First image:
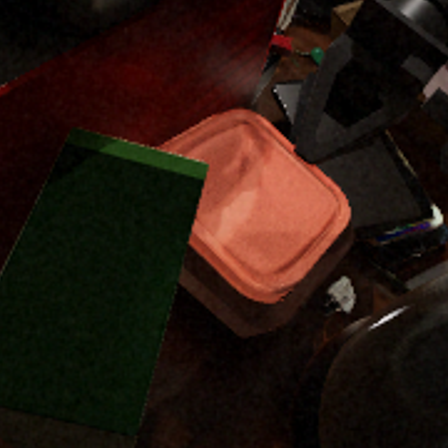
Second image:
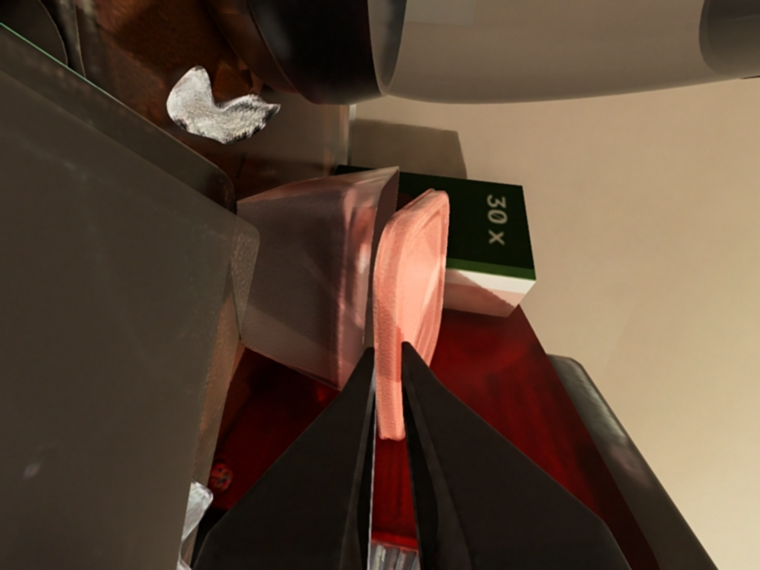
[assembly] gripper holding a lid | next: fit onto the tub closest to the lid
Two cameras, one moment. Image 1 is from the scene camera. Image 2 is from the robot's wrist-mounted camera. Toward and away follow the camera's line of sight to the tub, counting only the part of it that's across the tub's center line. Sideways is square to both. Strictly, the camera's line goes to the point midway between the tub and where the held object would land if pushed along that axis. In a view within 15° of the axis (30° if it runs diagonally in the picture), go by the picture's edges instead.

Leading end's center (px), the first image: [250, 197]
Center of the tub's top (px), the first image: [258, 229]
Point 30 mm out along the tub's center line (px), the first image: [271, 202]
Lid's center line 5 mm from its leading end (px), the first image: [253, 192]
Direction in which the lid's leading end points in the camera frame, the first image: [-0.42, 0.55, 0.72]
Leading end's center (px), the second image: [412, 302]
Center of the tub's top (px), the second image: [381, 272]
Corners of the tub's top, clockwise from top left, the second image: [401, 162], [384, 304], [356, 420], [375, 190]
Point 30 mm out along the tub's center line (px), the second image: [440, 280]
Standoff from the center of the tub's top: 0.0176 m
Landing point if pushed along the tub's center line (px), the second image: [378, 297]
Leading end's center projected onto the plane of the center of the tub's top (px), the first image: [243, 212]
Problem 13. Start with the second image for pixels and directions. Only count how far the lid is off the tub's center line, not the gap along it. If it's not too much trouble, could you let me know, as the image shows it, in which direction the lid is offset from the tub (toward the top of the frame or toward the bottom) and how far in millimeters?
Toward the bottom of the frame, 13.0 mm
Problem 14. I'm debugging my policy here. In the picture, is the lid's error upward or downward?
Downward
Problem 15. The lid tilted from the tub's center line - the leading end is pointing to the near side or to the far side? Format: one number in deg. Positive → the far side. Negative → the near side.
14.0
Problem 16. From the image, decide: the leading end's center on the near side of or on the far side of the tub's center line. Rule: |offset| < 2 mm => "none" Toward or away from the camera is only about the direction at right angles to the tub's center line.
Far side
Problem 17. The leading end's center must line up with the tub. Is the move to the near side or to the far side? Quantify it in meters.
Near side, 0.0044 m
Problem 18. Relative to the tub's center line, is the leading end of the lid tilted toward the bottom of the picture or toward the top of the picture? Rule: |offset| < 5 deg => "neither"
neither
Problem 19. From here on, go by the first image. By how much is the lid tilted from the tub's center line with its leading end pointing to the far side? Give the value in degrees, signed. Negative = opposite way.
-9.6
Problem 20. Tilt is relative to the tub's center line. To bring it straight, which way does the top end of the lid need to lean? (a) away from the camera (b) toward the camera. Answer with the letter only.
b
